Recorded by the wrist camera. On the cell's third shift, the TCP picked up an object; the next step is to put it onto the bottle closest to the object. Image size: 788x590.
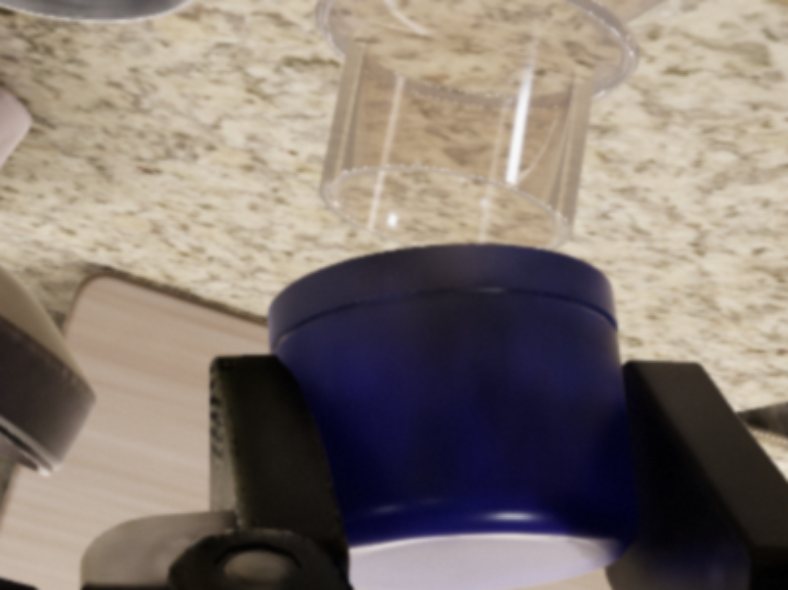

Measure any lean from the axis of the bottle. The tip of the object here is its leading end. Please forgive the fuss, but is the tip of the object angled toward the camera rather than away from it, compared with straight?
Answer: No
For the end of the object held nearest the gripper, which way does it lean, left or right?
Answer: right
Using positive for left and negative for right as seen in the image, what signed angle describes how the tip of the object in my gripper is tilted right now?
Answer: 14°
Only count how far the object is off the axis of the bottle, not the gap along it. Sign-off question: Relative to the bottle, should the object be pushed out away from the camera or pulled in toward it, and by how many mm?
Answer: Out away from the camera, 14 mm
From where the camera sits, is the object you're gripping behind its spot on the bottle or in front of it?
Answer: In front
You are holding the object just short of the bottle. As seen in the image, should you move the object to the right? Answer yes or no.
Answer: No
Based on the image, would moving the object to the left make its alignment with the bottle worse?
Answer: No
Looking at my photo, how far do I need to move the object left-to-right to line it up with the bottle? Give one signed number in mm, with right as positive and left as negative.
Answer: -1 mm
